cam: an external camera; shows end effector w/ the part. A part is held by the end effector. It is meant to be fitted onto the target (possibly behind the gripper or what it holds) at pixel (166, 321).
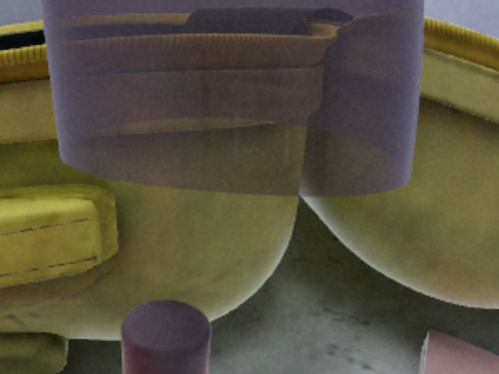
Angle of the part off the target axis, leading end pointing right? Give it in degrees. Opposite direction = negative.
1.1

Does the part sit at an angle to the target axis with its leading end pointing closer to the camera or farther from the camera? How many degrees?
closer, 3.8°

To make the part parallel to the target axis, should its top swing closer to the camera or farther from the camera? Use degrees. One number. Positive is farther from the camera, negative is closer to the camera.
-3.8

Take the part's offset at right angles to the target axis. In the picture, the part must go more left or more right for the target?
More left

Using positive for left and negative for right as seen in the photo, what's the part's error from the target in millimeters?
-10.1 mm

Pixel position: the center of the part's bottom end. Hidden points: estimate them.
[235, 143]

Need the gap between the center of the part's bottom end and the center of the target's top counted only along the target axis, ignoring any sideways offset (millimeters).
31.2 mm

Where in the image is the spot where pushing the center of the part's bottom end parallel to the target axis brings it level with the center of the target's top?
[224, 318]

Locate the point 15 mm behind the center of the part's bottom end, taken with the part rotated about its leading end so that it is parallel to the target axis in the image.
[236, 42]
